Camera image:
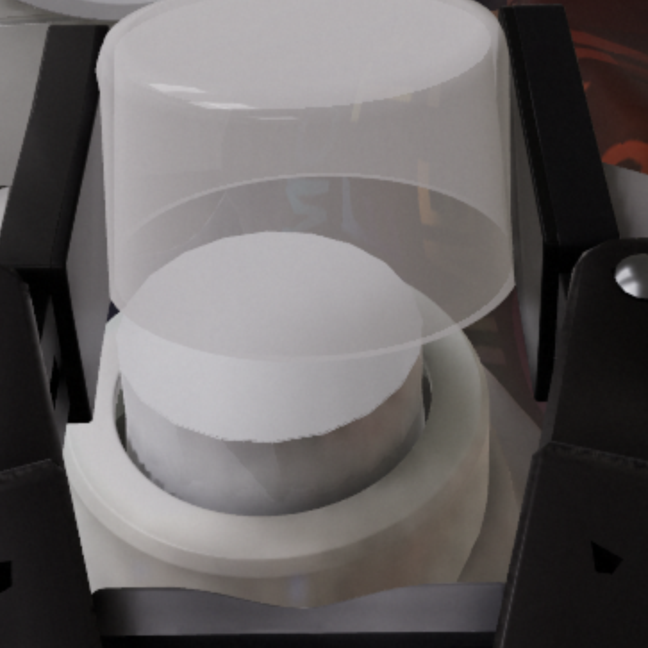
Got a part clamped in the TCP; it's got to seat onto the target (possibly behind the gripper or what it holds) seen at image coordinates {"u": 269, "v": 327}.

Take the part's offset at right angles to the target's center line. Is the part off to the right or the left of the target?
It's off to the right.
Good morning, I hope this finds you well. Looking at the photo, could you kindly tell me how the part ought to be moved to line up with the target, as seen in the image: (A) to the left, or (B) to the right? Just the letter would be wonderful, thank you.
A
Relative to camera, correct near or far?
Far
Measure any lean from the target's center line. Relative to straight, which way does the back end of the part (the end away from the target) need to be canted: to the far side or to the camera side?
Camera side
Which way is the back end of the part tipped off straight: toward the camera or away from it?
The back end is tipped away from the camera.
